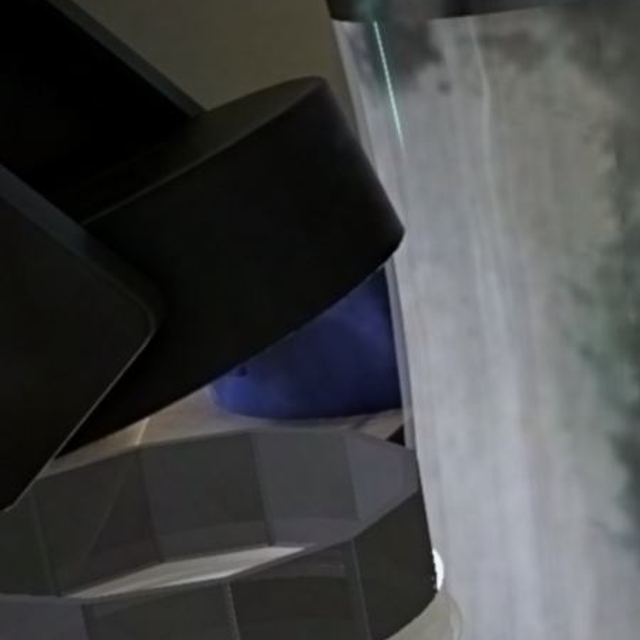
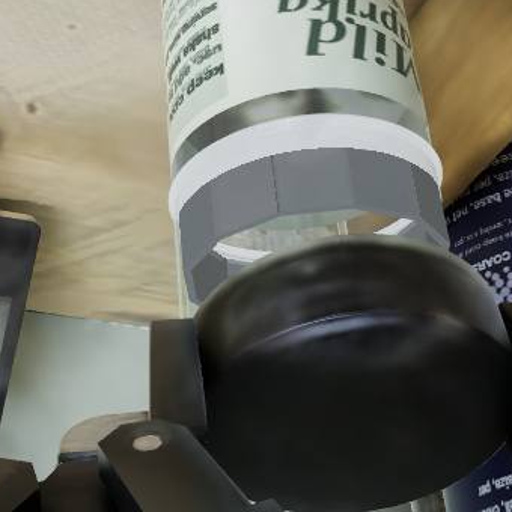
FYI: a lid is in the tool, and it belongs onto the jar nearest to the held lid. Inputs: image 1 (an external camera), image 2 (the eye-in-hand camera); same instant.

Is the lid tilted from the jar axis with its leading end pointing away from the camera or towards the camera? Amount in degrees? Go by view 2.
Away, 18 degrees
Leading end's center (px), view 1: (152, 356)
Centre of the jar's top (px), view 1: (177, 506)
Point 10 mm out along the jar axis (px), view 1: (155, 403)
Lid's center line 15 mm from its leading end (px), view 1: (68, 208)
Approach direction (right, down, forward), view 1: [0.11, 0.94, 0.32]
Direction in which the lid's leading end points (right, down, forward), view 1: [0.41, 0.85, 0.32]
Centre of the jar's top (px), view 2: (315, 273)
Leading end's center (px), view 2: (340, 347)
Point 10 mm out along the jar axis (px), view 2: (322, 327)
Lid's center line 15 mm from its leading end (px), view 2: (356, 421)
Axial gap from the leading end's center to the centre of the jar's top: 13.8 mm
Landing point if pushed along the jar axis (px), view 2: (329, 272)
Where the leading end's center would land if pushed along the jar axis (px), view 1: (181, 497)

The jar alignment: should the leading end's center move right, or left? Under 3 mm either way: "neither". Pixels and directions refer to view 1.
neither

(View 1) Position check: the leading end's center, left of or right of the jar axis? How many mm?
Right, 0.5 mm
